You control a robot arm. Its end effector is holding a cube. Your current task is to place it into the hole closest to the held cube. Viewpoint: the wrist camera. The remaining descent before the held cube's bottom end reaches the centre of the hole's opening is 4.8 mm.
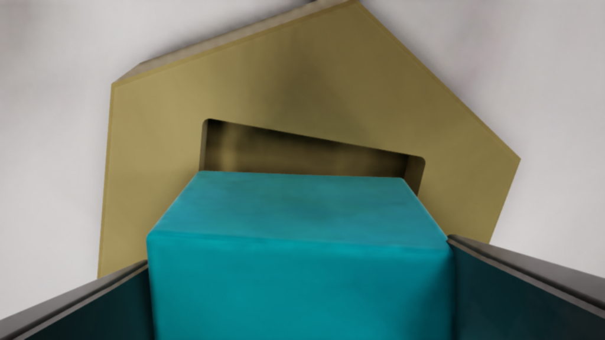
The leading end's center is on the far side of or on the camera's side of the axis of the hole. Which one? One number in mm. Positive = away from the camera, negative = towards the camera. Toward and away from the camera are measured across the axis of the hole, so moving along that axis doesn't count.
4.5
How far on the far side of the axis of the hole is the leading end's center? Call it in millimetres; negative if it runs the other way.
4.5
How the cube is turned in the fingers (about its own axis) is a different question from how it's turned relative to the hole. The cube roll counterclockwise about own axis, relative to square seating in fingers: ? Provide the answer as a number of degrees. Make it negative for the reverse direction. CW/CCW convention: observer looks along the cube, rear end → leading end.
-8
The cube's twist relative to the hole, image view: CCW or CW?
CCW
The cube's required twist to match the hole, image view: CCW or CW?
CW
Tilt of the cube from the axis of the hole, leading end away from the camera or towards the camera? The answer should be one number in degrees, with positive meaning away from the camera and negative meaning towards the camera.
7
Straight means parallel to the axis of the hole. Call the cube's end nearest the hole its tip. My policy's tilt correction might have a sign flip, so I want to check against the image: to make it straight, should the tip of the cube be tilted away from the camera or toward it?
The tip should be tilted toward the camera.
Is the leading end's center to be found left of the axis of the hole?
Yes
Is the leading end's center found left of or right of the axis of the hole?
Left
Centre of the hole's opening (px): (302, 230)
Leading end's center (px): (301, 259)
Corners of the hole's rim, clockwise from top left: (205, 117), (435, 158), (383, 324), (179, 297)
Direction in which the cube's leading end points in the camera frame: [-0.04, -0.25, 0.97]
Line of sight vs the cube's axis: 24 degrees
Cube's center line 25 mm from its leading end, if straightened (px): (309, 335)
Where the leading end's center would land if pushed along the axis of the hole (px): (300, 248)
